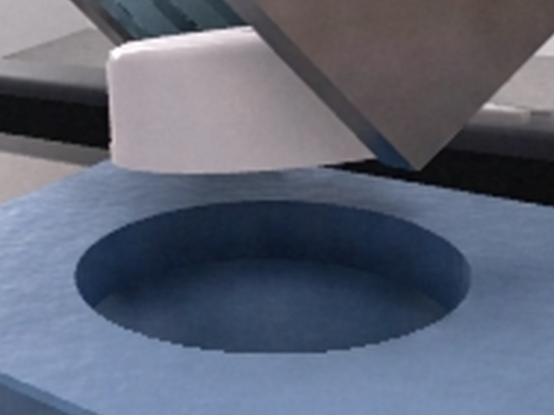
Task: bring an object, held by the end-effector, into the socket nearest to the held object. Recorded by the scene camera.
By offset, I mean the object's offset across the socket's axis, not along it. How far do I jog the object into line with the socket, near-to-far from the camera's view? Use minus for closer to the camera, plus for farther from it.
-11.5 mm

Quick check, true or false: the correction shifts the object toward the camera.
True

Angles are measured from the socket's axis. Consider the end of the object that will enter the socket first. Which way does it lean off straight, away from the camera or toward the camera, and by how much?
Toward the camera, 10°

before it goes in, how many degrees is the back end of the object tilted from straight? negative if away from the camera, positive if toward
-10°

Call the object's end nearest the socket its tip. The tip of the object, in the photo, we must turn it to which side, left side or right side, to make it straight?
left
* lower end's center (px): [266, 146]
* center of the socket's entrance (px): [263, 265]
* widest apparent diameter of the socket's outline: 396 px
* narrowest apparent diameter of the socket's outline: 154 px
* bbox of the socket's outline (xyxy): [75, 200, 470, 354]
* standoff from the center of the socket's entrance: 7.9 mm
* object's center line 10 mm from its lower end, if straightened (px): [266, 47]
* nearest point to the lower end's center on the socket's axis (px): [262, 185]
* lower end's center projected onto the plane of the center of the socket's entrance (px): [266, 220]
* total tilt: 10°
